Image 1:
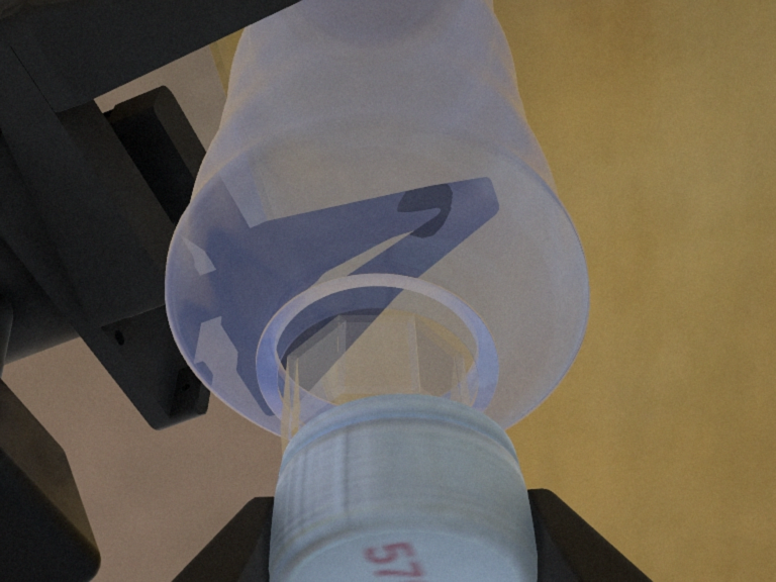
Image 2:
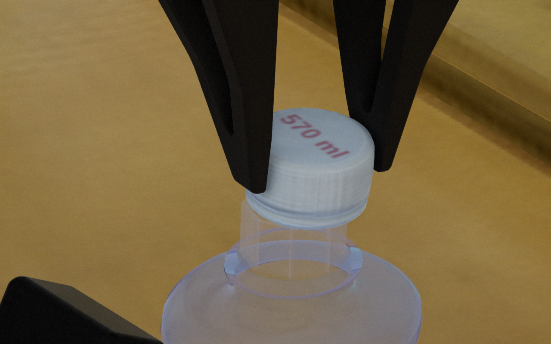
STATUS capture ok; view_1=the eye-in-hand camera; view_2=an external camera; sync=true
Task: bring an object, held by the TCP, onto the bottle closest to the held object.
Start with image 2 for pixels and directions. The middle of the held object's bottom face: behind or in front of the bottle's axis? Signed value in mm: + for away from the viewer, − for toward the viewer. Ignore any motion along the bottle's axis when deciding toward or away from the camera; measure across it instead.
+0.5
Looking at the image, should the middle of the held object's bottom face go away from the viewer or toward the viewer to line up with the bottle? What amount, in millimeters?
toward, 0.5 mm
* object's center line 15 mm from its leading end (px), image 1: (403, 569)
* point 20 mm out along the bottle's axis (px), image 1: (378, 581)
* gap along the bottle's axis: 1.9 mm
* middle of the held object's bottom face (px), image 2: (306, 197)
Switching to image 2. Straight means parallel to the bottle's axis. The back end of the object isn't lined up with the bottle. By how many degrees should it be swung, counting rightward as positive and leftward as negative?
-2.4°
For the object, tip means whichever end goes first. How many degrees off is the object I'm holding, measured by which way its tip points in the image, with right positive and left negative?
-2.4°
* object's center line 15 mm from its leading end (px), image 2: (310, 148)
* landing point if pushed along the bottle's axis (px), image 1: (398, 458)
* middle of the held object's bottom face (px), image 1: (399, 469)
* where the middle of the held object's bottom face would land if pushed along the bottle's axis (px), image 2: (305, 203)
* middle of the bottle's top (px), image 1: (377, 455)
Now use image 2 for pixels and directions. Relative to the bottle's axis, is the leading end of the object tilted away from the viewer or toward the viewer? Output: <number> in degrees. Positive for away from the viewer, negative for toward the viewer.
+5.1
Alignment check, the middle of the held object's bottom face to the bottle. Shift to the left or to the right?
left
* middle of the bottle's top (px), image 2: (294, 204)
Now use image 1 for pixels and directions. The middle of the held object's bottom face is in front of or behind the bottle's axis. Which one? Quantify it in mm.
behind, 0.7 mm
